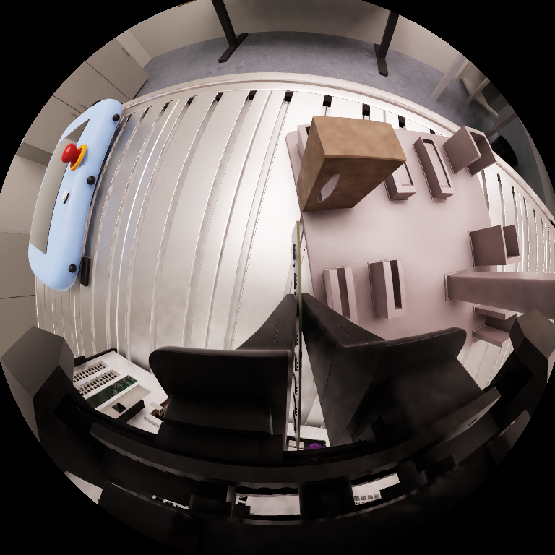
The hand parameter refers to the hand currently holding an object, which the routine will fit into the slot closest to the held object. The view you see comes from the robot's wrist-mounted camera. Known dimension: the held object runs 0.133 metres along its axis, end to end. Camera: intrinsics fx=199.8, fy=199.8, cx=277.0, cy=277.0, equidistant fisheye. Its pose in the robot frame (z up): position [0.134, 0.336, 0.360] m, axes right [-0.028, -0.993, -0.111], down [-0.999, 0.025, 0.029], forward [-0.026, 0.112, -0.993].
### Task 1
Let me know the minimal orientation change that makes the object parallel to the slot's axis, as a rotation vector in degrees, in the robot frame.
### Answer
[0, -3, 7]
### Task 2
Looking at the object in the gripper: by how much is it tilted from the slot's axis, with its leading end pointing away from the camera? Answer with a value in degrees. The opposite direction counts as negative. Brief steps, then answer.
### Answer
If it were straight, the object would be seen about 78° from end-on
It's seen about 74° from end-on
Its back end leans 78 - 74 = 4° closer to the camera, so its leading end points farther from the camera
So: 4
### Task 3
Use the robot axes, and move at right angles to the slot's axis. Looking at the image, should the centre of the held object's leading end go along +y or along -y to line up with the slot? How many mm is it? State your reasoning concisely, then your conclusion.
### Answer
Move right ≈ 21.6 mm, along [0.12, -0.99, 0.11]
Move farther from the camera ≈ -2.9 mm, along [0.01, -0.11, -0.99]
y: 21.6 × -0.99 + -2.9 × -0.11 = -21.1 mm
So: 21.1 mm -y
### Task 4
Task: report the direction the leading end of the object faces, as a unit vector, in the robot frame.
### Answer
[1.00, 0.00, -0.06]
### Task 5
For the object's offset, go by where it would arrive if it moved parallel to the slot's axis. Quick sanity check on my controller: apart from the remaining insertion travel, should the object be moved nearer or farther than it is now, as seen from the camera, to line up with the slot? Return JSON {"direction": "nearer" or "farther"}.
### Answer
{"direction": "nearer"}
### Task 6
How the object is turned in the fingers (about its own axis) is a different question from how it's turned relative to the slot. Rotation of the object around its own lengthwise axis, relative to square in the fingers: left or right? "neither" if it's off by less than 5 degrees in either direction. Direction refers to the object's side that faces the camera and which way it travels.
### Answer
neither
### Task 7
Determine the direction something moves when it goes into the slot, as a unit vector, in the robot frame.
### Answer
[0.99, 0.12, 0.00]
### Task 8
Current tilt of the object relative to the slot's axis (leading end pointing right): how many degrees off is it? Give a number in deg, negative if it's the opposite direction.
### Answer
6
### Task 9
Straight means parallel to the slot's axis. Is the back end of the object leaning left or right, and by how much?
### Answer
Left, 6°
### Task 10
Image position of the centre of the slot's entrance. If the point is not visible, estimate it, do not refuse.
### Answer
(327, 190)
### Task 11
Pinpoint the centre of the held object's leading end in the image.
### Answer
(294, 228)
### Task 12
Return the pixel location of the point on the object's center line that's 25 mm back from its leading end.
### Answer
(296, 274)
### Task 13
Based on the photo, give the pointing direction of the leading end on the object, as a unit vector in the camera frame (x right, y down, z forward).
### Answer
[-0.02, -1.00, 0.03]
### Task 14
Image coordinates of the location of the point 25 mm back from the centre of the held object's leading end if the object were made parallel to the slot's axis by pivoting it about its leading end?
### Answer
(301, 273)
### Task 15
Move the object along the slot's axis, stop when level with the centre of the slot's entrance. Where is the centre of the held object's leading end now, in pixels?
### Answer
(289, 198)
